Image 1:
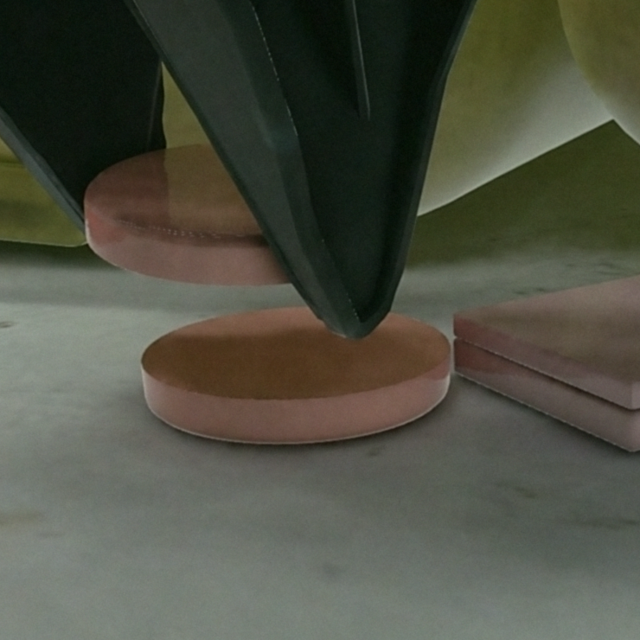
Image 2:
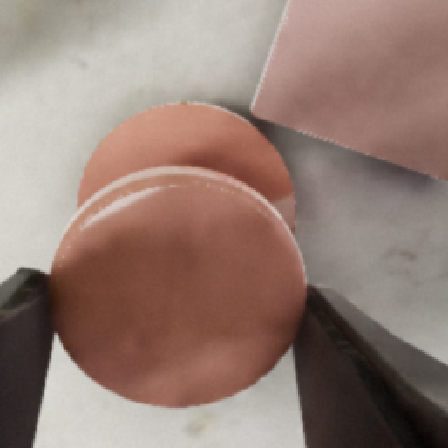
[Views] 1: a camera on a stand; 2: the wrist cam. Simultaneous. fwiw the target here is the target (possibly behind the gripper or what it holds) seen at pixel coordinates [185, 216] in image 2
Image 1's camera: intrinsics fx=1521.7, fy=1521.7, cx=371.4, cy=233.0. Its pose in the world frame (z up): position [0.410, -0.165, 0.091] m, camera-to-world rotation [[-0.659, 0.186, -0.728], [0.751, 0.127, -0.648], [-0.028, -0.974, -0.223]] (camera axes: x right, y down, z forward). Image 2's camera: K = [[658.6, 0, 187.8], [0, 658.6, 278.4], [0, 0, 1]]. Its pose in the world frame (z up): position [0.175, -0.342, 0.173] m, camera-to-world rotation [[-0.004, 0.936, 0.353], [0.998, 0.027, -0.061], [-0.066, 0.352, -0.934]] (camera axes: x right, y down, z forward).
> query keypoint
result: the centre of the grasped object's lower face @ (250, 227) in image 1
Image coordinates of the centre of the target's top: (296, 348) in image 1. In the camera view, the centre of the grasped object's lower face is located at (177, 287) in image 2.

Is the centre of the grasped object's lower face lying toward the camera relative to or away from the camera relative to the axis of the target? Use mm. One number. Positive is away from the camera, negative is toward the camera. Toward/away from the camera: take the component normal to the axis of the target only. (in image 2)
9.8

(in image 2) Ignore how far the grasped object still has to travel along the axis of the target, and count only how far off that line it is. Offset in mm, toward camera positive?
-9.8 mm
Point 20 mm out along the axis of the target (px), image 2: (179, 239)
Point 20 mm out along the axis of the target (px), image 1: (291, 242)

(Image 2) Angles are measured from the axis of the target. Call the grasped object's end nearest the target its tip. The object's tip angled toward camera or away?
toward
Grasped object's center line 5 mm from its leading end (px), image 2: (177, 296)
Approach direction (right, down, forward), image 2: [0.07, -0.35, 0.93]

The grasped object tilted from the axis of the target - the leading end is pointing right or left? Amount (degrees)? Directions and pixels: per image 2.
Left, 7°

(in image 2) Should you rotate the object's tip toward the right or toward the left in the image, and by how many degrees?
Toward the right, 7°
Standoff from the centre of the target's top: 24.6 mm
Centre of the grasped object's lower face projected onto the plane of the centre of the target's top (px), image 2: (185, 253)
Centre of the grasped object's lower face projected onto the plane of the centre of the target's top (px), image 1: (256, 361)

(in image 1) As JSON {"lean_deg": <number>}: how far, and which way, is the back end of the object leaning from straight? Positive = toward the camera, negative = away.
{"lean_deg": 7}
